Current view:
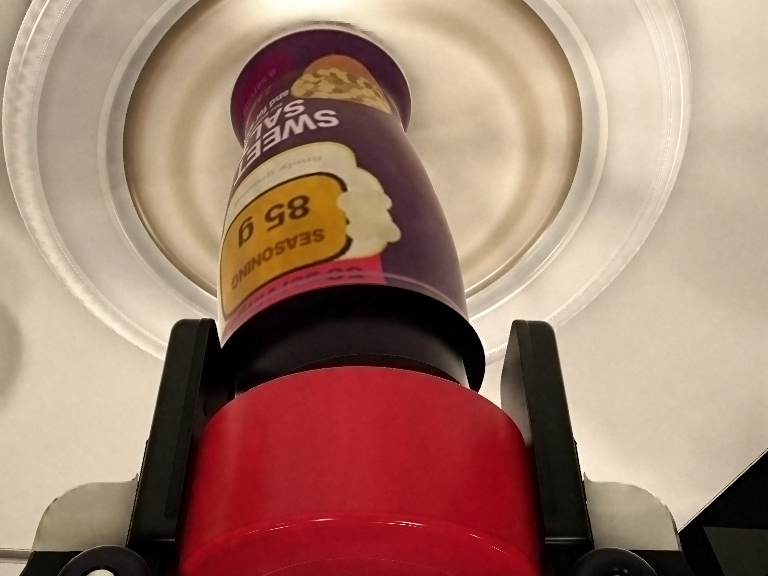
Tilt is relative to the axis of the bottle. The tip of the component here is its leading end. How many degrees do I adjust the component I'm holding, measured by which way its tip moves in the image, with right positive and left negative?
-6.7°
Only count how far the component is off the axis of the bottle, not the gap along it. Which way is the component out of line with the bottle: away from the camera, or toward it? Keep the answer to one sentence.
It is out of line toward the camera.
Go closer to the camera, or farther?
Farther.
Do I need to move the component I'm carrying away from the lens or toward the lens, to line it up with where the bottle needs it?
I need to move it away from the lens.
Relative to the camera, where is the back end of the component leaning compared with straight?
Away from the camera
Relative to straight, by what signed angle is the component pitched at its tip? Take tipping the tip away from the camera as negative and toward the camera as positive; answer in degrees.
+2.6°
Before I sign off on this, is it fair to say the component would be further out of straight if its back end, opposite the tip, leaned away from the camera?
Yes
